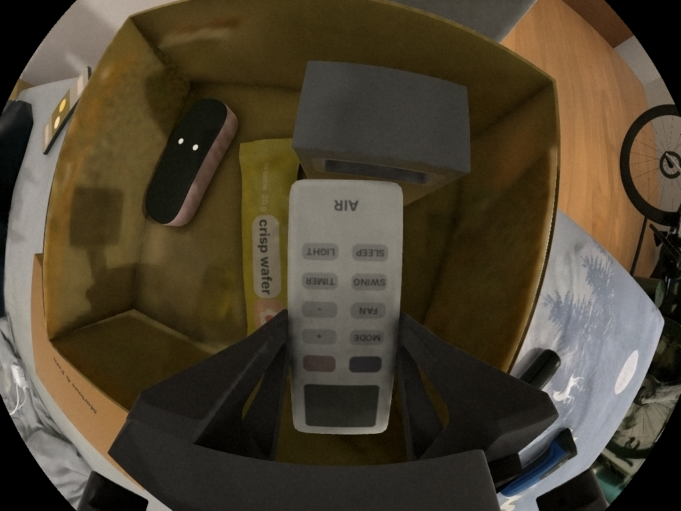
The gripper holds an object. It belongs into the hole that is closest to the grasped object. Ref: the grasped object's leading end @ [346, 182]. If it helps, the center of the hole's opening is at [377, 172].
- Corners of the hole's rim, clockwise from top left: [321, 159], [437, 175], [423, 184], [324, 171]
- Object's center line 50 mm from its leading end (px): [344, 298]
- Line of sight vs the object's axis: 76 deg
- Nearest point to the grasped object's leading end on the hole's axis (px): [376, 188]
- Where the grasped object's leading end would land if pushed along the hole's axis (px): [348, 166]
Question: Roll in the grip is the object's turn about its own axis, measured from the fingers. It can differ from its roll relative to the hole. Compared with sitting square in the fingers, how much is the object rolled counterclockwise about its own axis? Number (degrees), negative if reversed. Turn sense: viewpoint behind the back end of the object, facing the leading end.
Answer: 1
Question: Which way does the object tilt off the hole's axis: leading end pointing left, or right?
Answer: Left
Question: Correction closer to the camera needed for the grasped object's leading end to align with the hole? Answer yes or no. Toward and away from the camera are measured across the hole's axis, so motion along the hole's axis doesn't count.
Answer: No
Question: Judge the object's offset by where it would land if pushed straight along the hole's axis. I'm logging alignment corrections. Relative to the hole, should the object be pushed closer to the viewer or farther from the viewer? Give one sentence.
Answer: It should be pushed farther from the viewer.
